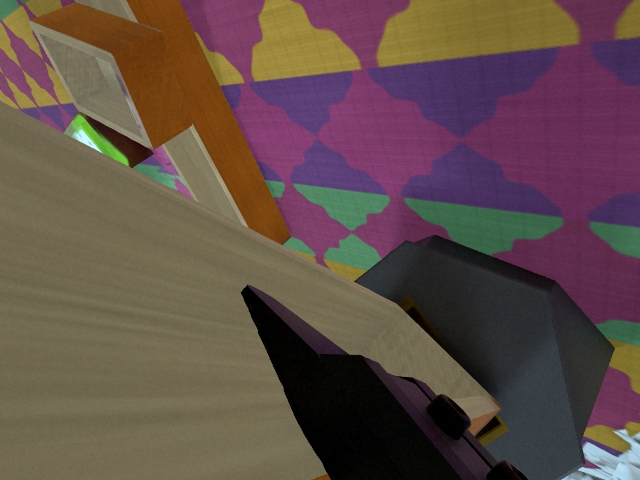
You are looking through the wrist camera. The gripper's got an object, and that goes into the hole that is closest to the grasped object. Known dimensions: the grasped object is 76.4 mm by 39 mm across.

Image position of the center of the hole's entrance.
[422, 379]
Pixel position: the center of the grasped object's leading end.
[421, 376]
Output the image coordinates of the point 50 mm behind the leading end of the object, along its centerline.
[391, 374]
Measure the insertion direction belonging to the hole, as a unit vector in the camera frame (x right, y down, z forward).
[0.43, 0.24, 0.87]
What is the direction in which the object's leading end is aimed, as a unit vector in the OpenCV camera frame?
[0.47, 0.29, 0.84]
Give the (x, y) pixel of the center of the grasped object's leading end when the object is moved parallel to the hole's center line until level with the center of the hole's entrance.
[422, 376]
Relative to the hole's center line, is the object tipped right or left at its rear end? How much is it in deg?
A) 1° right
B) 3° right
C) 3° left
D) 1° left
C
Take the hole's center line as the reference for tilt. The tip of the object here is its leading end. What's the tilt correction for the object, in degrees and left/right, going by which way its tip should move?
3° left
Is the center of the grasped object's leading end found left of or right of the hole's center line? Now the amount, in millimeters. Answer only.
Left, 0.1 mm
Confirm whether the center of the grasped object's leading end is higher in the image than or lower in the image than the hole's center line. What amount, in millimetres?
Higher, 1.7 mm
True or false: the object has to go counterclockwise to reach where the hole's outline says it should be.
False.
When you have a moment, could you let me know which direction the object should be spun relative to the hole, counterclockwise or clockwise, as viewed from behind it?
Clockwise
